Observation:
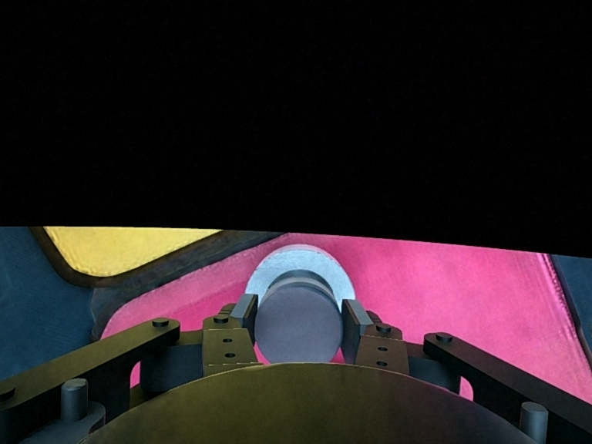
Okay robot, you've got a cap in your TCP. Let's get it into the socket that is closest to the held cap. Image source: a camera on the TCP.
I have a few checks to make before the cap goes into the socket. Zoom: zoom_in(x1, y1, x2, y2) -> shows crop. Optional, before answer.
zoom_in(210, 230, 380, 400)
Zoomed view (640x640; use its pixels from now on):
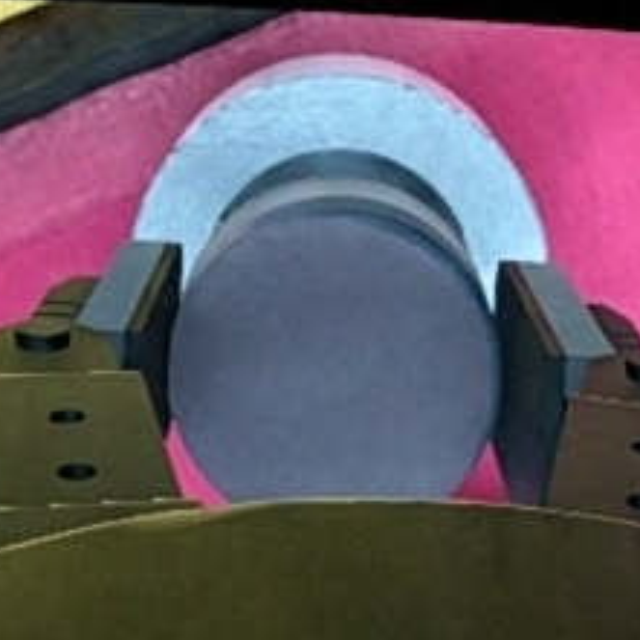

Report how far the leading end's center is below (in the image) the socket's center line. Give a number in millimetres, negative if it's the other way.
-3

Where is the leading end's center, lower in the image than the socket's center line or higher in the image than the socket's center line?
Higher

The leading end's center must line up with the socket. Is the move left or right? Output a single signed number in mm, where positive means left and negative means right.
-1

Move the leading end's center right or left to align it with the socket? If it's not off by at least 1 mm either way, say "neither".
neither
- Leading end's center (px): (334, 327)
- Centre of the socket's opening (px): (338, 283)
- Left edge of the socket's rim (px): (202, 283)
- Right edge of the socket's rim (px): (474, 283)
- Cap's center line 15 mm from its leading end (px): (334, 365)
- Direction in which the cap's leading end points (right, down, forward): [0.00, -0.05, 1.00]
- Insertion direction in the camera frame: [0.01, -0.05, 1.00]
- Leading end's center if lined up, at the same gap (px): (339, 347)
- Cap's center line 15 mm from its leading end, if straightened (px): (334, 365)
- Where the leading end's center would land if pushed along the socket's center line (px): (333, 266)
